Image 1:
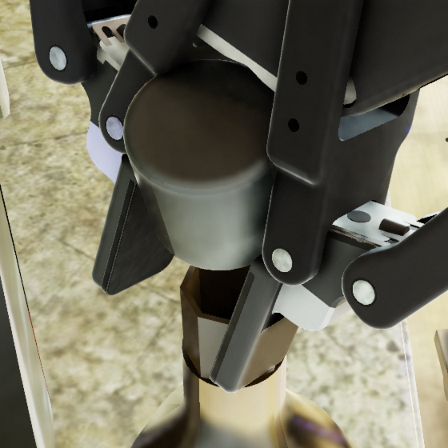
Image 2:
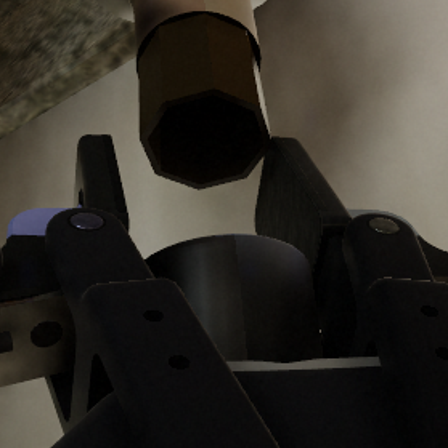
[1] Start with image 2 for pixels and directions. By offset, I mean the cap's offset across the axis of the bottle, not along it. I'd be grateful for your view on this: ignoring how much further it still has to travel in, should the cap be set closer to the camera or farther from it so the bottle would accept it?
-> closer
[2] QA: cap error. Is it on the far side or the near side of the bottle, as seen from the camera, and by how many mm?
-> Far side, 3.7 mm
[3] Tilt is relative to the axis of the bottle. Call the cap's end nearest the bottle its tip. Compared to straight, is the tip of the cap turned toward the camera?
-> Yes
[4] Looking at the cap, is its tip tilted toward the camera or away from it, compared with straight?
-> toward
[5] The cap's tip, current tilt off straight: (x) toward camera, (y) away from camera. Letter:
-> x
